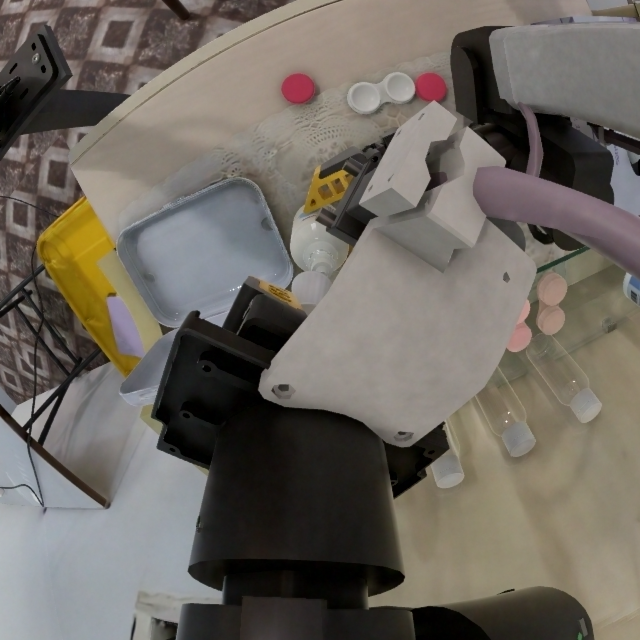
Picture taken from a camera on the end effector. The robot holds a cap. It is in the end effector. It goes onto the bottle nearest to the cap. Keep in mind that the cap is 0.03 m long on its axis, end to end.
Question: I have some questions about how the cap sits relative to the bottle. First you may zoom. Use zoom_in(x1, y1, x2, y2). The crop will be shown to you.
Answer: zoom_in(260, 250, 360, 350)
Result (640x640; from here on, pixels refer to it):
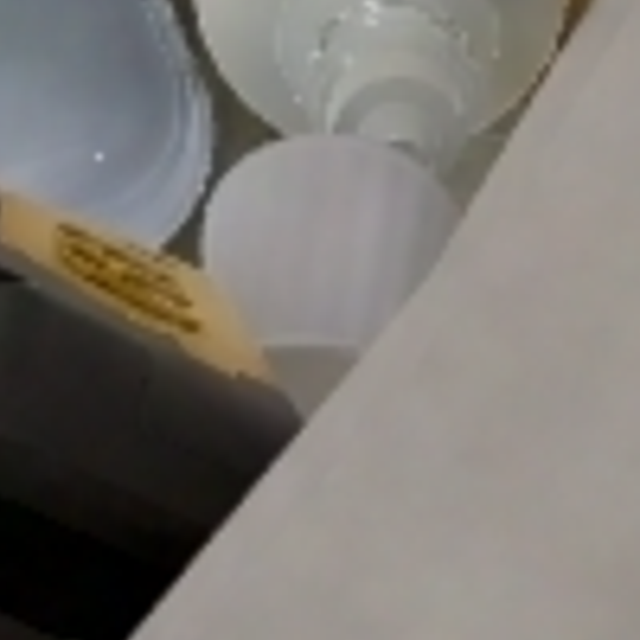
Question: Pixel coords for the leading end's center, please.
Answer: (333, 242)
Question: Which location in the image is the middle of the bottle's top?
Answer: (400, 164)
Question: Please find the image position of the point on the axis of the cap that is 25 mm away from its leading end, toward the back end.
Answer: (311, 401)
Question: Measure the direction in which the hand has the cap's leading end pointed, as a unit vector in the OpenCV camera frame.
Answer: [0.06, -0.62, 0.78]
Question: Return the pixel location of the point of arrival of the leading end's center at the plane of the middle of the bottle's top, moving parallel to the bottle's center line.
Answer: (333, 218)
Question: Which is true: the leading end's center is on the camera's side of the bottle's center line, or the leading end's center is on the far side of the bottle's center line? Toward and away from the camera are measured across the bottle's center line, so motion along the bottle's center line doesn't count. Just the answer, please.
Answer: far side
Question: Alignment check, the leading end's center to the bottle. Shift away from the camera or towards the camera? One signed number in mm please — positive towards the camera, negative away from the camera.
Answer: 5.3
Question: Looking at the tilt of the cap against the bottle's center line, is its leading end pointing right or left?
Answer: right
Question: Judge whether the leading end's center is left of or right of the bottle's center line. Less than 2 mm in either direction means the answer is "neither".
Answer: left
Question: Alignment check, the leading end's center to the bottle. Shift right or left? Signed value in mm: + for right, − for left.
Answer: 6.7
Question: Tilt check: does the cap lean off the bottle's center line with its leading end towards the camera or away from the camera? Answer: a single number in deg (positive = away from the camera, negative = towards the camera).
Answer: -6
